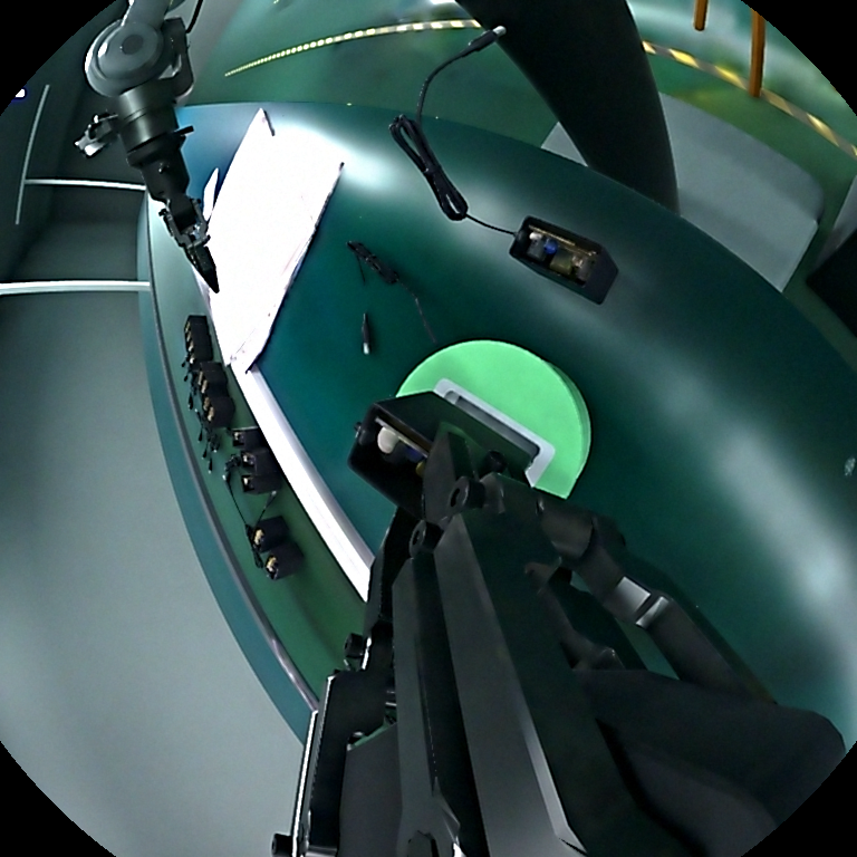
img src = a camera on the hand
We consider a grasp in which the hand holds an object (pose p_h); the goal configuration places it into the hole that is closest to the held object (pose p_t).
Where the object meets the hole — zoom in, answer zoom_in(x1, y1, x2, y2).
zoom_in(330, 340, 590, 600)
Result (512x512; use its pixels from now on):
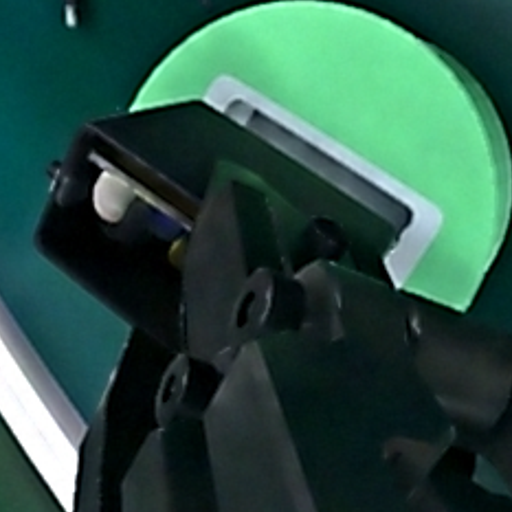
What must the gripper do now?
Tilt the object's rear end 7 degrees right and 8 degrees up in the image, pivoting on its leading end. Then push it straight in.
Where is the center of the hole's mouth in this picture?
(292, 202)
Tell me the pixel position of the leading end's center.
(266, 212)
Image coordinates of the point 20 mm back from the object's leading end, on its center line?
(224, 238)
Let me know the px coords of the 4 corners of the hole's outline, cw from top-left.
(233, 94), (418, 211), (351, 312), (176, 193)
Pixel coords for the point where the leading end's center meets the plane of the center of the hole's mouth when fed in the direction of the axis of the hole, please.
(293, 202)
